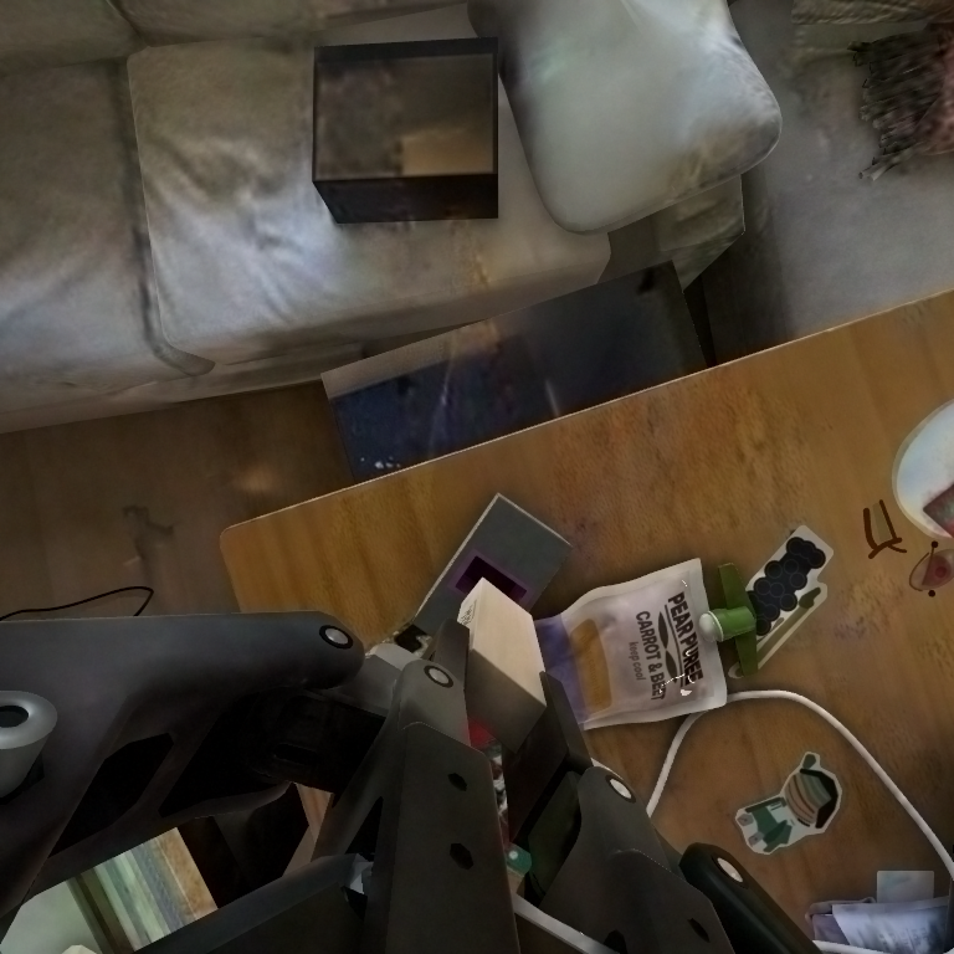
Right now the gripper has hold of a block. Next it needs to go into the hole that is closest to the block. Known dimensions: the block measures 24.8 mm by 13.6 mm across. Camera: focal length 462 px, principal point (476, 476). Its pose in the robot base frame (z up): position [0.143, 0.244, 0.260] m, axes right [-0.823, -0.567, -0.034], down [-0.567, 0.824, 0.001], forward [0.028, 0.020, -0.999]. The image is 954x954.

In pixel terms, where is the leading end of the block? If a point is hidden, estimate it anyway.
(496, 609)
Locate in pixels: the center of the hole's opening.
(490, 588)
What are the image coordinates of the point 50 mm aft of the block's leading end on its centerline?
(496, 660)
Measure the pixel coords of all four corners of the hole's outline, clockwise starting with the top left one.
(476, 555), (527, 590), (505, 622), (454, 586)
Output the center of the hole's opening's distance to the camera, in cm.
22.4 cm
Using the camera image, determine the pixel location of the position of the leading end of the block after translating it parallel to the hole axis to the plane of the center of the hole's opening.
(496, 588)
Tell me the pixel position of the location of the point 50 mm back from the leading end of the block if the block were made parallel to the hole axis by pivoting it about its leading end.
(498, 659)
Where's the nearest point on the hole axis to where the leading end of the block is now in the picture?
(490, 610)
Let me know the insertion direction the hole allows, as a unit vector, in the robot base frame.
[0.00, 0.00, -1.00]
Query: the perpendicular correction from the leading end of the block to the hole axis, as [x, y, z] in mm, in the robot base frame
[1.9, 1.6, 0.0]
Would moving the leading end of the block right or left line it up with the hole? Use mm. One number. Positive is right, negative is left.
-2
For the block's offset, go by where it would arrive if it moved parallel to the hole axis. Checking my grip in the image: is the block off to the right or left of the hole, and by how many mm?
Right, 2 mm
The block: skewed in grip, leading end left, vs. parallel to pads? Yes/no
No
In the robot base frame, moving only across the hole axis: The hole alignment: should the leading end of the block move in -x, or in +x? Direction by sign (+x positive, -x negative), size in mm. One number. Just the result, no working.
2
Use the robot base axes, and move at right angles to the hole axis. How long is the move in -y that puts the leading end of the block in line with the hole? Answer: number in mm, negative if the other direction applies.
-2
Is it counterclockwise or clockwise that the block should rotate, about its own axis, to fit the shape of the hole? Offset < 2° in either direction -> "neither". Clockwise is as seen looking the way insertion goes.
Counterclockwise
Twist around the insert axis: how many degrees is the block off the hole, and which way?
4°, clockwise
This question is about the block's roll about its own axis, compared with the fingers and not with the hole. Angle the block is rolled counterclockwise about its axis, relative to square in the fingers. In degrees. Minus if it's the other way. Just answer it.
-7
